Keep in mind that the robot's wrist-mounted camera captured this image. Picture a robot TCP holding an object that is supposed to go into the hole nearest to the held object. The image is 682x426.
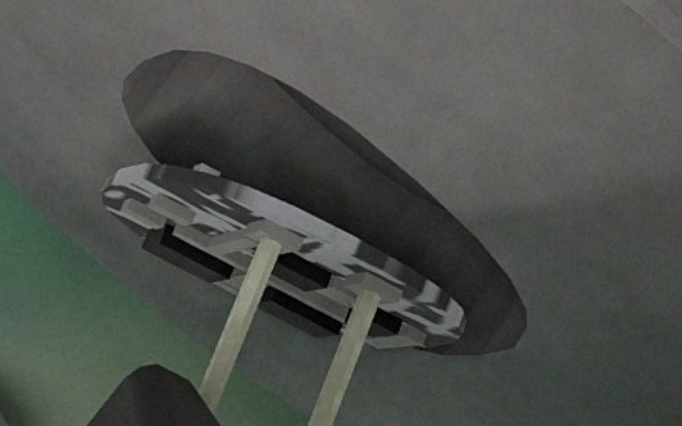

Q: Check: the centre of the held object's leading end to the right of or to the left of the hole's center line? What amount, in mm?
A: 0.5 mm left
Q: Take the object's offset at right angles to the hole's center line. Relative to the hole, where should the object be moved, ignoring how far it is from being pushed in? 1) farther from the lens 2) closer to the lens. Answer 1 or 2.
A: 2
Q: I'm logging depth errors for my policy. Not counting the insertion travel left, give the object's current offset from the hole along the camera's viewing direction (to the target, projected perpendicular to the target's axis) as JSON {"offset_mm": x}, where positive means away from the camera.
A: {"offset_mm": 1.8}
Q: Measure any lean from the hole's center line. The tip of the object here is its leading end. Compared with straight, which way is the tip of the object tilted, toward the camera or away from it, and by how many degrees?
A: Toward the camera, 5°
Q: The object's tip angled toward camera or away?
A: toward
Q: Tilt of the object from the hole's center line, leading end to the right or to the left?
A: left
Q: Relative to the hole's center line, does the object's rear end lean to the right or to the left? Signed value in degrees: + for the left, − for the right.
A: -12
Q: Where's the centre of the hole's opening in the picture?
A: (315,211)
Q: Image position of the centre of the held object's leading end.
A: (290,235)
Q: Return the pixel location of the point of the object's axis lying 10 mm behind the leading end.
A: (236,369)
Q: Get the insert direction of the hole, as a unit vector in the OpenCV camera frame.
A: [0.56, -0.74, 0.38]
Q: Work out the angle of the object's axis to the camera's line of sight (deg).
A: 75
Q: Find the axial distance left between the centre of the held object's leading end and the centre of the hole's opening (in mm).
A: 1.8
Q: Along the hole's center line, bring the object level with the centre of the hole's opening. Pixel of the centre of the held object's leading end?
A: (304,214)
